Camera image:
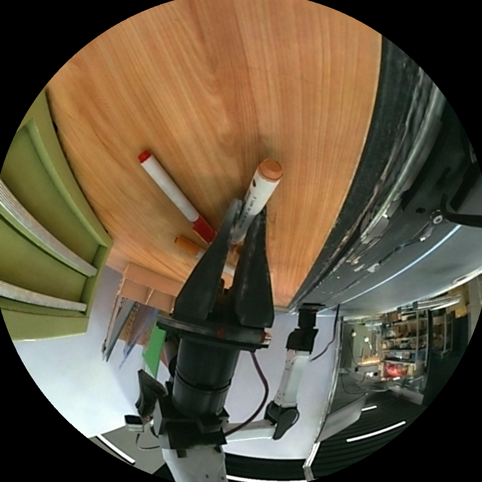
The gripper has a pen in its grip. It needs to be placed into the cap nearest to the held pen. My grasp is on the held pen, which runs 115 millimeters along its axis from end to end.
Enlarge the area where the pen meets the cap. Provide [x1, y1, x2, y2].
[190, 200, 290, 300]
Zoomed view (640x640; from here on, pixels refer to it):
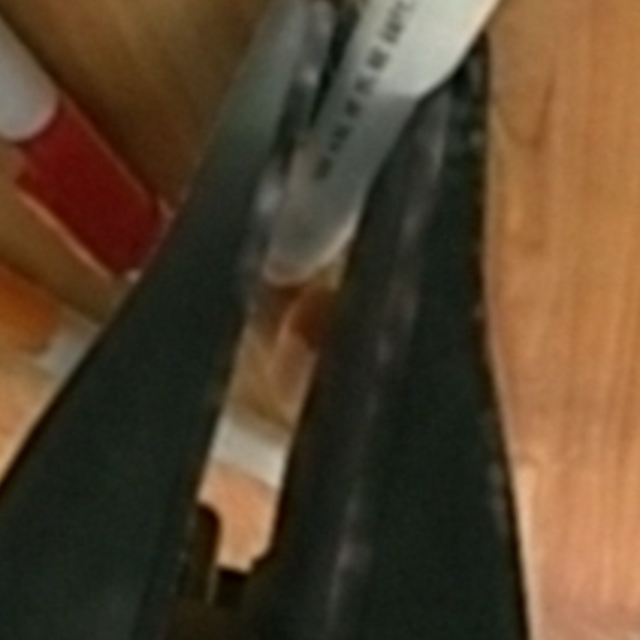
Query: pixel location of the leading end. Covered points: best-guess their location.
x=273, y=282
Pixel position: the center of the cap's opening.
x=323, y=319
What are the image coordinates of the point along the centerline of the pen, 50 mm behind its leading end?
x=339, y=152
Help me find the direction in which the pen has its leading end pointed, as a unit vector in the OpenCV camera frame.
[-0.20, 0.33, 0.92]
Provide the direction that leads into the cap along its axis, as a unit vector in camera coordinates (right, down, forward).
[-0.16, 0.44, 0.88]
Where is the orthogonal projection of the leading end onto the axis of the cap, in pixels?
x=331, y=298
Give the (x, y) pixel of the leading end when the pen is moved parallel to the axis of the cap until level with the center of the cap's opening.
x=267, y=302
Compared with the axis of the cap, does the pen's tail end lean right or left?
Right
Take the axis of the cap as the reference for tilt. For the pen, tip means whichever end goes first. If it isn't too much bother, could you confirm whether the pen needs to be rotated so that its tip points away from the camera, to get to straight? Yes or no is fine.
No
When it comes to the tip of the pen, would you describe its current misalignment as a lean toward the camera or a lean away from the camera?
Away
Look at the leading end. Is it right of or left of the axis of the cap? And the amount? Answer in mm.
Left, 9.9 mm
